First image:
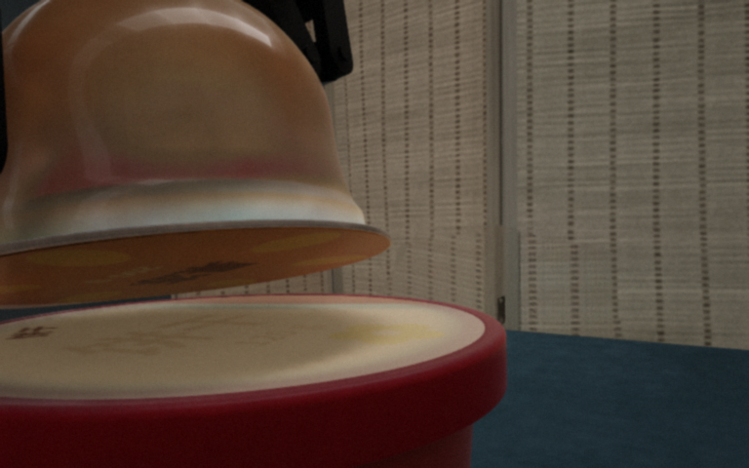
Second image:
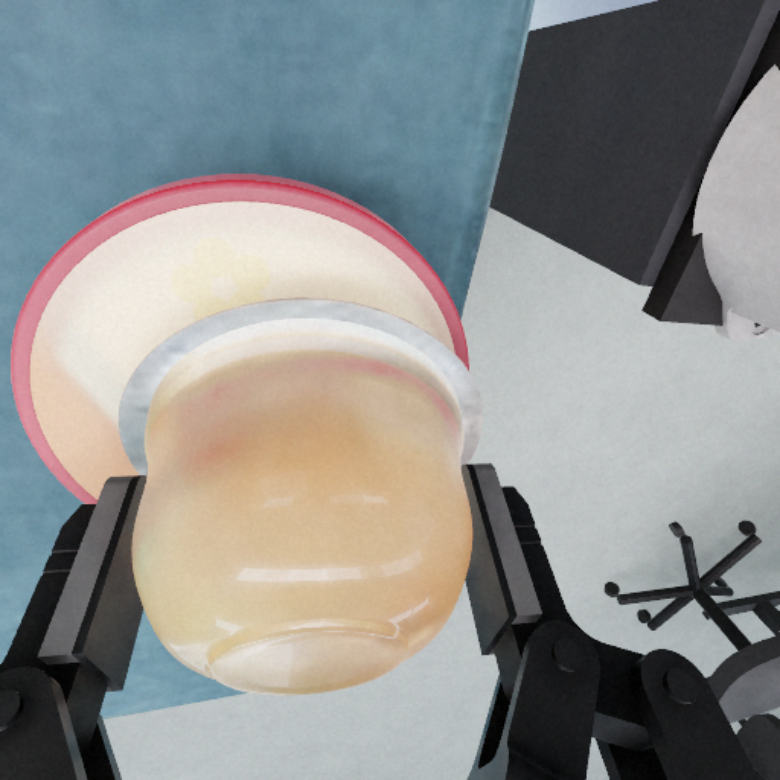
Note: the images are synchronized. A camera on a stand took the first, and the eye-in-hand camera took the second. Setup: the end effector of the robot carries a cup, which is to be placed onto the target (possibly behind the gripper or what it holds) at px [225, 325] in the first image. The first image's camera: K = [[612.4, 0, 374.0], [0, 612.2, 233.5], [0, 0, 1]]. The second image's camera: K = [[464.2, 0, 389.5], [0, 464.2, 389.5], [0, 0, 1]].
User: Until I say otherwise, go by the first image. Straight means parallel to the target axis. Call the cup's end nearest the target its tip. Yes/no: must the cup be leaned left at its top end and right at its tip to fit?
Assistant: no
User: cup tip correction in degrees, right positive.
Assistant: -3.7
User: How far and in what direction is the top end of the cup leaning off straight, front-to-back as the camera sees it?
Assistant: 11.2° away from the camera
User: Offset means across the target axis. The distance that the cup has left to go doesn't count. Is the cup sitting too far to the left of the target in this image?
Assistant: Yes
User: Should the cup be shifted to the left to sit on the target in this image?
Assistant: No
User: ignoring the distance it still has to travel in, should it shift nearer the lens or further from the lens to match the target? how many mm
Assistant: further from the lens, 3.6 mm
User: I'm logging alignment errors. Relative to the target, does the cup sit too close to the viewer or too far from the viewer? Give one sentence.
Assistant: It sits too close to the viewer.
